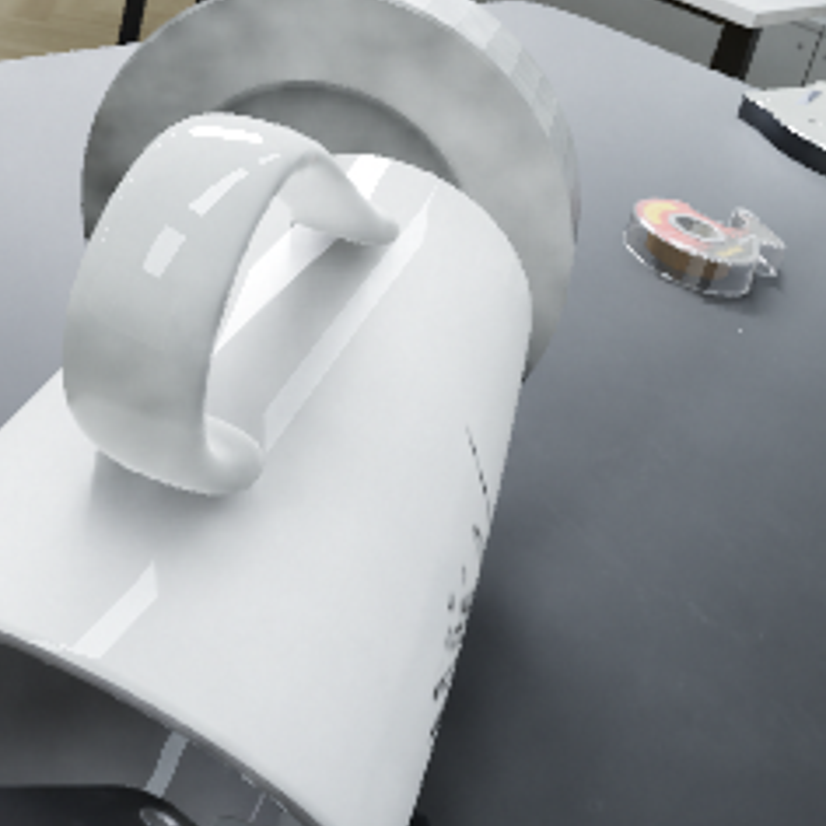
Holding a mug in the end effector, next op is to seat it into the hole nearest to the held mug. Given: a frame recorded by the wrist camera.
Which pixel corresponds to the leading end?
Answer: (373, 295)
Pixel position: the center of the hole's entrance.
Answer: (310, 239)
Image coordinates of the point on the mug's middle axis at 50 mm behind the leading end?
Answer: (285, 450)
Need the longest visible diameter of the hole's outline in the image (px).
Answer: 323 px
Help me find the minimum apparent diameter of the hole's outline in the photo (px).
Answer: 289 px
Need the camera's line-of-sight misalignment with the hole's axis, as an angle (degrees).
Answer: 27°
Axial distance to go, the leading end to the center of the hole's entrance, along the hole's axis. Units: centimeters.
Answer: 2.11 cm
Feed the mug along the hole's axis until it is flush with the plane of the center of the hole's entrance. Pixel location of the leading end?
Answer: (394, 257)
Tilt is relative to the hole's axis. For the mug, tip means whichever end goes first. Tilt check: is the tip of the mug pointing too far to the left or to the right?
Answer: right
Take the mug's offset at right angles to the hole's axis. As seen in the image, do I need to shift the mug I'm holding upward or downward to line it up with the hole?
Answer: upward
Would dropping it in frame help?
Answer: No
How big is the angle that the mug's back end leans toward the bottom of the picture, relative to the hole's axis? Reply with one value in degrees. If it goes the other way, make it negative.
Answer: 11
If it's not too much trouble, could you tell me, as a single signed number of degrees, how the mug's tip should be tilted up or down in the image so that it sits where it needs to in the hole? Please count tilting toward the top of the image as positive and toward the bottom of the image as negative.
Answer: -11°
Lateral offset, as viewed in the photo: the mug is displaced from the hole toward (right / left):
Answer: Right
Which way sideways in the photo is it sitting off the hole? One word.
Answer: right
